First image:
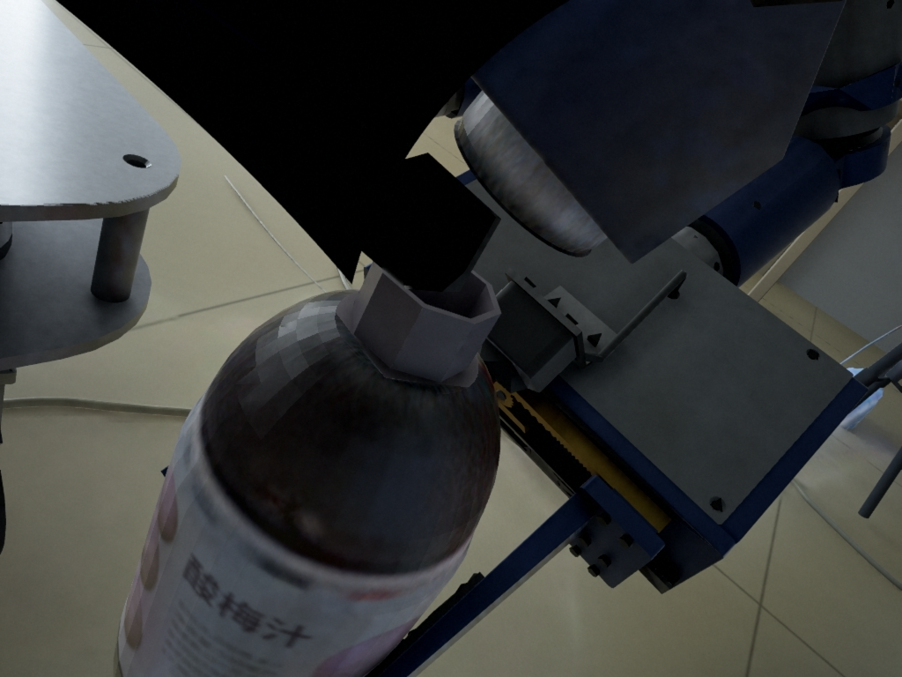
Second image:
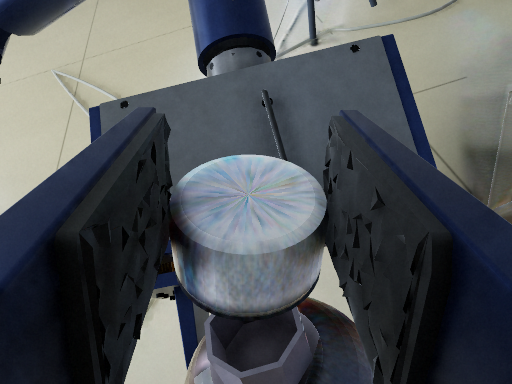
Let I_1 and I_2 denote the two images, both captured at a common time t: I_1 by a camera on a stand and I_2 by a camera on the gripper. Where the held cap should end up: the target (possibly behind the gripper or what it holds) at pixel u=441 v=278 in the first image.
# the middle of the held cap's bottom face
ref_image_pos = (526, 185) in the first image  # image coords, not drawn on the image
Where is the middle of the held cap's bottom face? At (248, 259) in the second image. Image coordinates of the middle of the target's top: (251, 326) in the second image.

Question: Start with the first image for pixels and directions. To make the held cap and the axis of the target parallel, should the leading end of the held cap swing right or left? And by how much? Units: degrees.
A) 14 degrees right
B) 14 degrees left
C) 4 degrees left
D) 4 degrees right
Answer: A
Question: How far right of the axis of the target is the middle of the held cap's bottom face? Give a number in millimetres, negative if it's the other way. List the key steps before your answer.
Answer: Leading end at (526, 185), target at (441, 278)
Gap along the axis ≈ 23.9 mm
Pushed straight on, it lands at (464, 293)
Its miss has a component of 27.4 px right
Scale that way ≈ 5.19 px/mm
Offset = 27.4 / 5.19 = 5.3 mm
=> 5.3
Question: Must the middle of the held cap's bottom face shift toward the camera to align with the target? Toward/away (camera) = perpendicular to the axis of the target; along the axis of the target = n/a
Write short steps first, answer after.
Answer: The first image: leading end at (526, 185), target at (441, 278)
The second image: leading end at (248, 259), target at (251, 326)
Let g be the gap along the axis, d the offset away from the first image's camera, and s the offset to the right in the first image
s ≈ 5.3 mm
In the first image it looks 21.1 mm out along the axis: 0.9 g + 0.44 d - 0.01 s = 21.1
In the second image it looks 13.1 mm out along the axis: 0.55 g + 0.82 d + 0.16 s = 13.1
Solving: g = 24.1 mm, d = -1.2 mm
=> No
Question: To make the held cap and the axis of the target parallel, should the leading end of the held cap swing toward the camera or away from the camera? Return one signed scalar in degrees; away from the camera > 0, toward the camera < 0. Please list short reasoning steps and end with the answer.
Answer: Leading end at (526, 185)
10 mm back along its center line: (568, 142)
If it were straight, that would be at (557, 132)
The difference has a component of 0.7 px toward the camera
At about 1.13 px/mm, that's 0.7 / 1.13 = 0.6 mm
Its back end leans asin(0.6 / 10) = 3° that way, so its leading end points away from the camera
=> -3
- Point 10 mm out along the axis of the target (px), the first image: (464, 235)
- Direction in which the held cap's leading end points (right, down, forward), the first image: [-0.62, 0.58, 0.54]
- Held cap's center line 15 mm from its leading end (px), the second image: (247, 207)
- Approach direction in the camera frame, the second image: [0.23, 0.72, 0.66]
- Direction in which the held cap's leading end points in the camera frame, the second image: [0.00, 0.78, 0.62]
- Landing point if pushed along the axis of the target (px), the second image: (270, 316)
